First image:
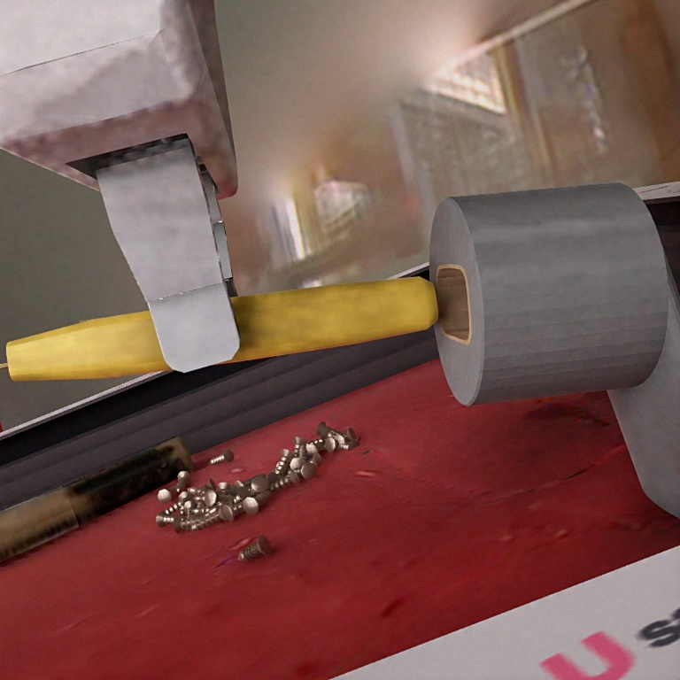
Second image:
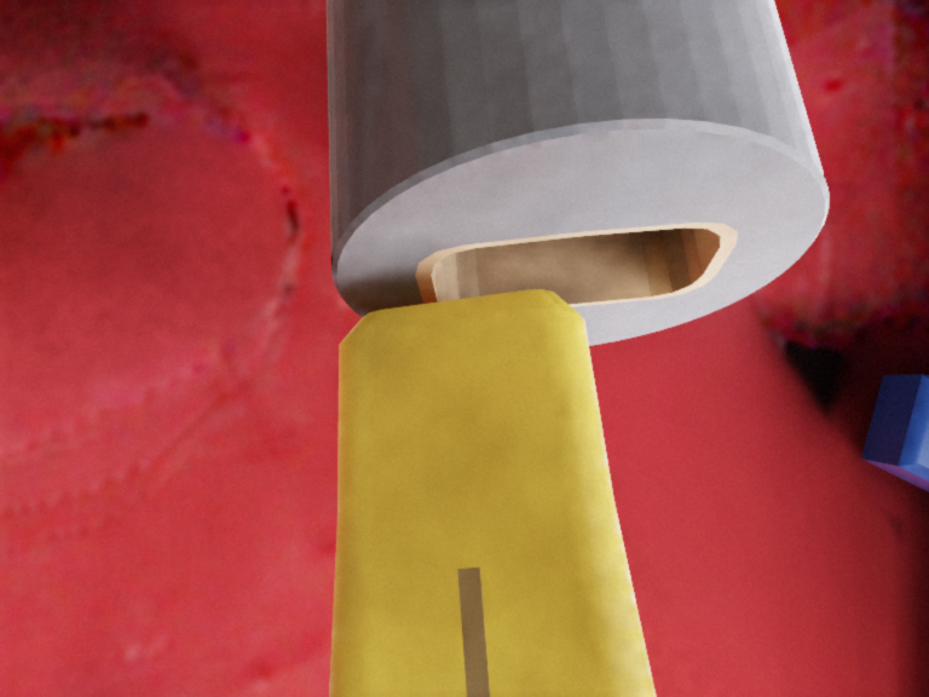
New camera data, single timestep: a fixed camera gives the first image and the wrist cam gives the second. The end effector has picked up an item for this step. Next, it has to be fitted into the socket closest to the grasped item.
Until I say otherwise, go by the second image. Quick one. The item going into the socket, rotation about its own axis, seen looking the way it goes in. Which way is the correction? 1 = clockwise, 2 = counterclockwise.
1
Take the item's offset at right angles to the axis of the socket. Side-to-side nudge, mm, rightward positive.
12.9 mm
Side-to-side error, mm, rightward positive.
-12.9 mm
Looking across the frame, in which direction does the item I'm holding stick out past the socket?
To the left.
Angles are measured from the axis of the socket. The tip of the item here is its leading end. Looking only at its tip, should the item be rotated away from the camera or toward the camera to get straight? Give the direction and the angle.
Away from the camera, 3°
